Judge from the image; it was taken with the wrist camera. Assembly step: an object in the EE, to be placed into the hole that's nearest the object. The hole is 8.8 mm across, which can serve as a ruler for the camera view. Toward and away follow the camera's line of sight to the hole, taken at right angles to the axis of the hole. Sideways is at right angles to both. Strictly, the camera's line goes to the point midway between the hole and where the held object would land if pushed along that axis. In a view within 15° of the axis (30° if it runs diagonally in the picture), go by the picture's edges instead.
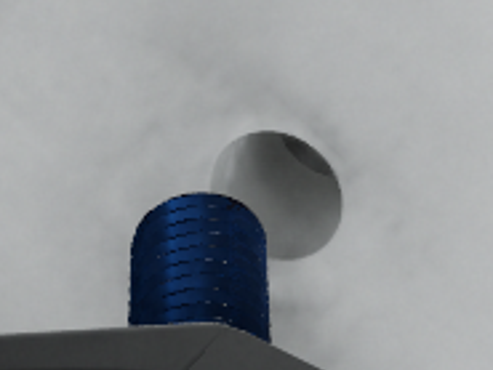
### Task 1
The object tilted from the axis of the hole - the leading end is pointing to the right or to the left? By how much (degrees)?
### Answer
23.1° left
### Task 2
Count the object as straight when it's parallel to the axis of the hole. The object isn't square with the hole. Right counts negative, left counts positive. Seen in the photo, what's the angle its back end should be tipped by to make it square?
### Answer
23.1°
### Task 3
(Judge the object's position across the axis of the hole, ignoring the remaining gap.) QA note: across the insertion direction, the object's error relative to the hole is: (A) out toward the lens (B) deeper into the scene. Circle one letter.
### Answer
A
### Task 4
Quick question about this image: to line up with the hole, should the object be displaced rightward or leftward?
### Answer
It should be displaced rightward.
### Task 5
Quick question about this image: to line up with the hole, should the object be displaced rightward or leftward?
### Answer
It should be displaced rightward.
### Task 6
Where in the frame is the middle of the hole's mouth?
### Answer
[274, 197]
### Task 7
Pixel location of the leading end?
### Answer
[198, 242]
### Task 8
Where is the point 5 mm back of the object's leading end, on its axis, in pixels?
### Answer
[199, 294]
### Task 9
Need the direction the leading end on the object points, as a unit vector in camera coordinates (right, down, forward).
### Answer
[-0.05, -0.50, 0.86]
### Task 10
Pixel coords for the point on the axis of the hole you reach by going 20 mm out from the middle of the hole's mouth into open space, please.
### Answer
[165, 335]
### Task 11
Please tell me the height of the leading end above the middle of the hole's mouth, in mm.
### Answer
11.1
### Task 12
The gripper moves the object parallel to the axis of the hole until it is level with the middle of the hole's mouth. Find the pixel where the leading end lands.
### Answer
[257, 171]
